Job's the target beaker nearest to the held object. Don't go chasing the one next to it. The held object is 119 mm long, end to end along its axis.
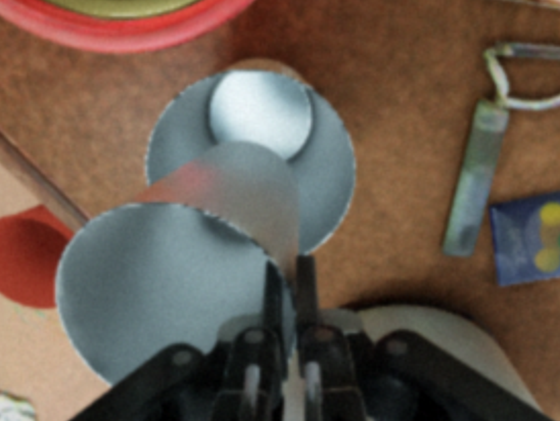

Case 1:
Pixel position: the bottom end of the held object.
(244, 194)

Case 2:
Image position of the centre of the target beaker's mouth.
(250, 178)

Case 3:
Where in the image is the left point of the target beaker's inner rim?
(147, 160)

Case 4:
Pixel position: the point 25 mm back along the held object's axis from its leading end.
(234, 211)

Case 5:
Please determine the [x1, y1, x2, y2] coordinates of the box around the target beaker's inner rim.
[147, 71, 353, 266]

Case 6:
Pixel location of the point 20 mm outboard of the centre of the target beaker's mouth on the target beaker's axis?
(248, 192)

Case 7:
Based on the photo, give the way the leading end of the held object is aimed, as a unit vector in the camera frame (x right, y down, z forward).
[0.15, -0.44, 0.89]

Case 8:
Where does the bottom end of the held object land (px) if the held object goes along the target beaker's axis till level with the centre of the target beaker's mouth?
(245, 186)

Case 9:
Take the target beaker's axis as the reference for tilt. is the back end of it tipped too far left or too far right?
left

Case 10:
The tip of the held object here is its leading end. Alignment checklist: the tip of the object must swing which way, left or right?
left

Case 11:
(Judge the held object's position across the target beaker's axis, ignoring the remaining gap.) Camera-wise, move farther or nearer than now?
Nearer
